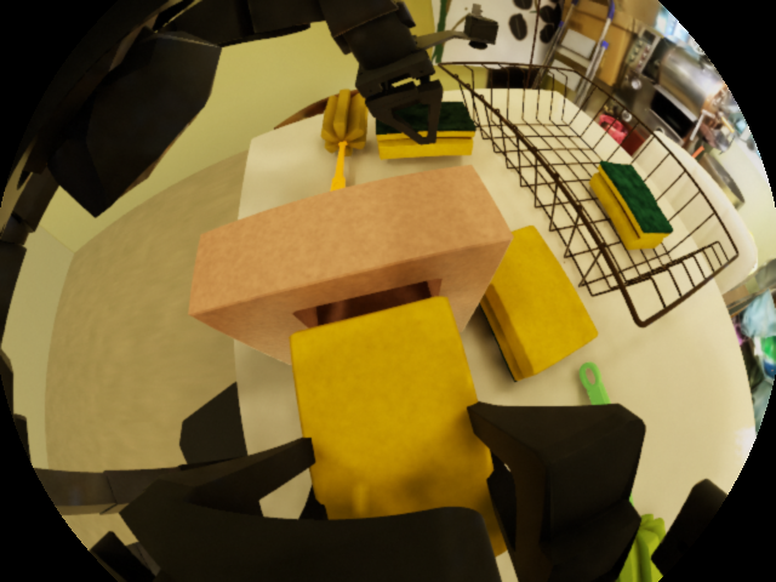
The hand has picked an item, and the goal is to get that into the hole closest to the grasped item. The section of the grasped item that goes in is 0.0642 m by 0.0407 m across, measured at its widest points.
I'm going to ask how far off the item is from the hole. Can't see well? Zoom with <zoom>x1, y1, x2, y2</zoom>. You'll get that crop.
<zoom>210, 170, 580, 540</zoom>
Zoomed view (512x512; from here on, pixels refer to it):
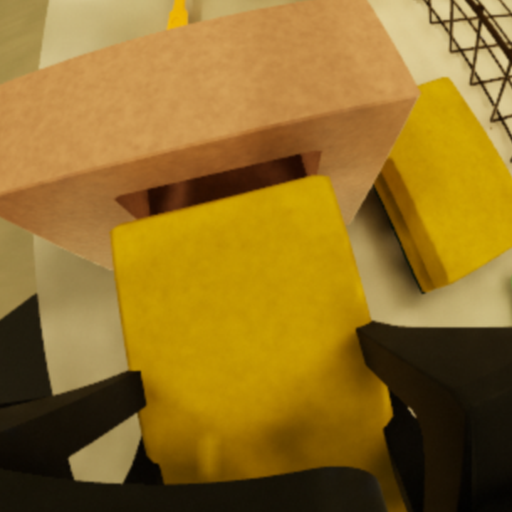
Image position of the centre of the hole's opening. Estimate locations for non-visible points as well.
(224, 197)
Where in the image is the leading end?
(227, 217)
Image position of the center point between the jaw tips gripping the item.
(259, 358)
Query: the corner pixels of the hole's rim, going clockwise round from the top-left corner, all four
(111, 197), (322, 148), (312, 197), (153, 233)
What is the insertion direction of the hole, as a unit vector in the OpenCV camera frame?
[-0.21, -0.88, 0.43]
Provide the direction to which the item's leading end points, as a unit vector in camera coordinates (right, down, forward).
[-0.21, -0.89, 0.41]
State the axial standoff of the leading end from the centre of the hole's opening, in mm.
9 mm
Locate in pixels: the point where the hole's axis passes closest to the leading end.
(229, 222)
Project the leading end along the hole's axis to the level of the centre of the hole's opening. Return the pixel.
(222, 191)
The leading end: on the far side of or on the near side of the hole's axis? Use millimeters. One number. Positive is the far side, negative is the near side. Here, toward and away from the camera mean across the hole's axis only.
-6
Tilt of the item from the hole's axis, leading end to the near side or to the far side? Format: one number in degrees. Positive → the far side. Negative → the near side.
-1
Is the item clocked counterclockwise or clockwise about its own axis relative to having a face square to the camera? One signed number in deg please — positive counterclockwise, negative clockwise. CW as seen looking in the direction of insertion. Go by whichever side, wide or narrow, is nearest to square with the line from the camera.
9
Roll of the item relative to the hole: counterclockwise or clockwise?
counterclockwise
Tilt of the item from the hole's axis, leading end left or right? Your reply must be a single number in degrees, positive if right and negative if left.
0
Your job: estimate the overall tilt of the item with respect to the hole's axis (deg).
1 degree
